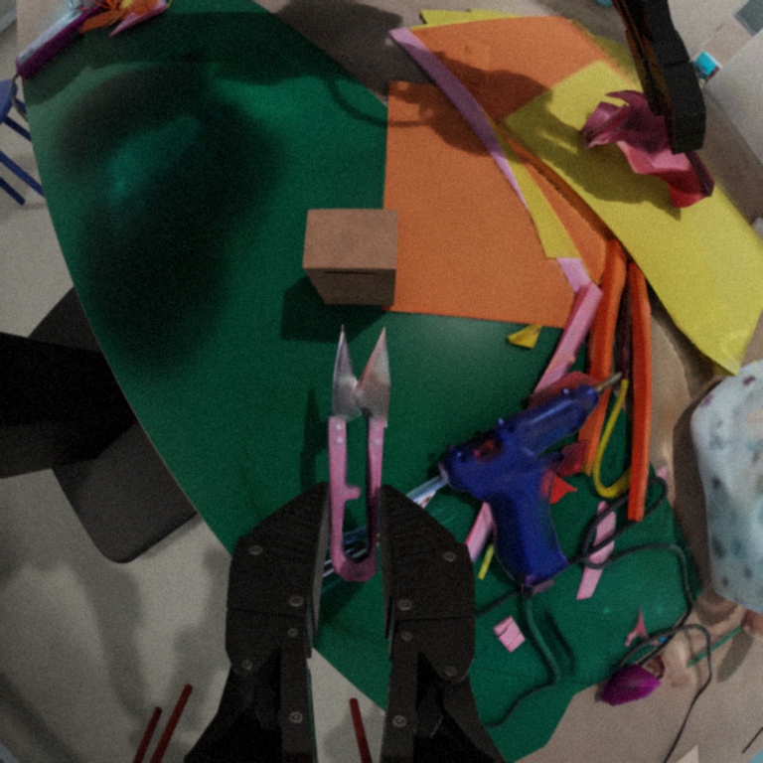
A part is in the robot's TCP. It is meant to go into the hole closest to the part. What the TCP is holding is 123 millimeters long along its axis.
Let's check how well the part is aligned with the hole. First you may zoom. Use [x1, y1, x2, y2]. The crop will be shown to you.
[160, 180, 540, 560]
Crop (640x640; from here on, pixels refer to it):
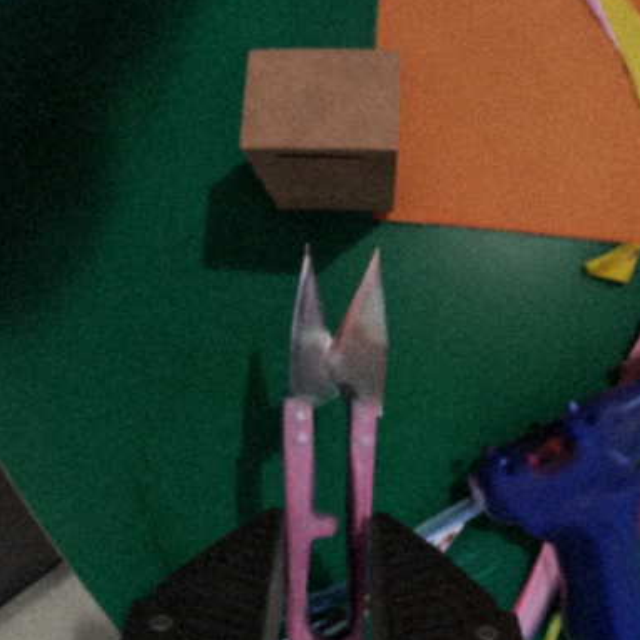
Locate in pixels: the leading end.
(342, 244)
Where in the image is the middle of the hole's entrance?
(323, 156)
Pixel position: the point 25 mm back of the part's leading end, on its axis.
(339, 335)
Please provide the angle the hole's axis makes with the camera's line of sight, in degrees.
71
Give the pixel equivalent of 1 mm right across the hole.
3.5
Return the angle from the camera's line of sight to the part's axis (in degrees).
79
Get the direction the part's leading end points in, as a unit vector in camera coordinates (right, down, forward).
[0.03, -1.00, 0.05]
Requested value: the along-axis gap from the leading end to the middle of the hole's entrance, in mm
25.9
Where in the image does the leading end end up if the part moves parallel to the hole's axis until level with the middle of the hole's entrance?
(346, 155)
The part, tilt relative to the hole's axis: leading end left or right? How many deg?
0°
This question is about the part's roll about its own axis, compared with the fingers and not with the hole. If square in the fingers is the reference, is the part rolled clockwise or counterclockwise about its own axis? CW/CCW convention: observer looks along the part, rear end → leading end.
Clockwise
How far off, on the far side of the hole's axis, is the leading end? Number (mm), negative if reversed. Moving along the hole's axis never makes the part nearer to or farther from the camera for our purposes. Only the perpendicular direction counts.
-1.6
